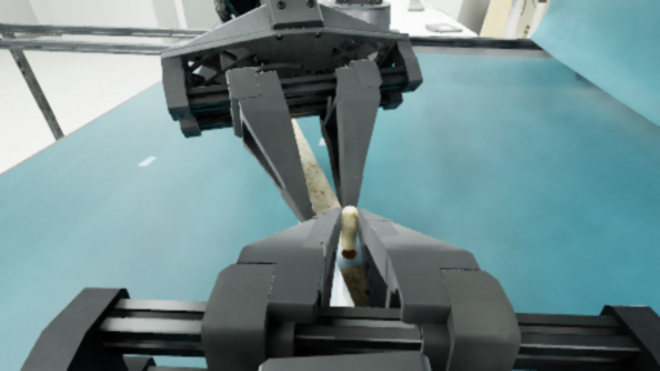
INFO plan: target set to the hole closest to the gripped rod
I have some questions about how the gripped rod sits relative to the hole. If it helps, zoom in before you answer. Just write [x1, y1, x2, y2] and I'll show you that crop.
[300, 170, 430, 300]
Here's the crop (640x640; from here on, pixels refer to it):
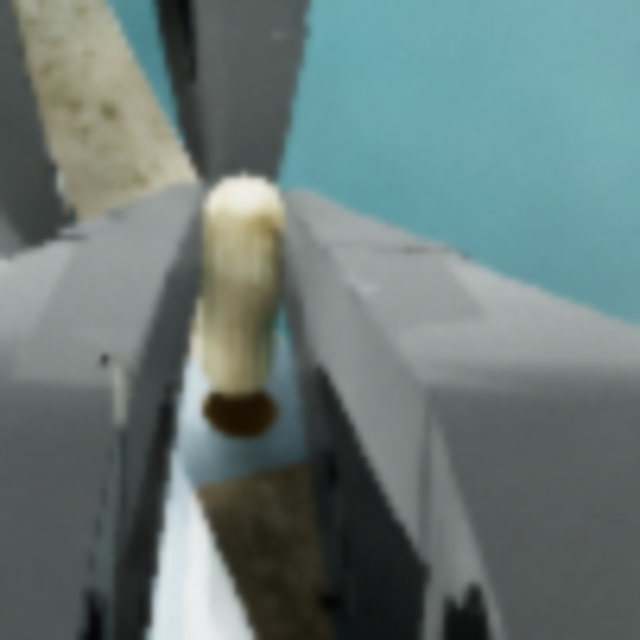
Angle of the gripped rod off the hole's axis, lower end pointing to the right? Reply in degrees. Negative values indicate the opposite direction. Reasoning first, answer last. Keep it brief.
Lower end at (236, 374)
20 mm back along its center line: (243, 233)
If it were straight, that would be at (242, 231)
The difference has a component of 1.3 px to the right
At about 10.0 px/mm, that's 1.3 / 10.0 = 0.1 mm
Its top leans asin(0.1 / 20) = 0° that way
So: 0
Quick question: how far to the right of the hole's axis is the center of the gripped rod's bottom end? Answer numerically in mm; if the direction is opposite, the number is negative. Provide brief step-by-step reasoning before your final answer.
Lower end at (236, 374), hole at (239, 410)
Gap along the axis ≈ 0.3 mm
Pushed straight in, it lands at (235, 376)
Its miss has a component of 5.2 px to the left
Scale that way ≈ 9.45 px/mm
Offset = 5.2 / 9.45 = 0.6 mm
So: -0.6
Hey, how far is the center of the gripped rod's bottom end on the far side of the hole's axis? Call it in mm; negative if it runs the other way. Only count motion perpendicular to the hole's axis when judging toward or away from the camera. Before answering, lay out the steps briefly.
Lower end at (236, 374), hole at (239, 410)
Gap along the axis ≈ 0.3 mm
Pushed straight in, it lands at (235, 376)
Its miss has a component of 33.3 px further from the camera
Scale that way ≈ 6.86 px/mm
Offset = 33.3 / 6.86 = 4.9 mm
So: 4.9
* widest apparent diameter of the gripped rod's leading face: 74 px
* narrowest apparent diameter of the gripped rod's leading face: 53 px
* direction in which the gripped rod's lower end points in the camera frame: [-0.01, 0.81, 0.59]
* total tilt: 1°
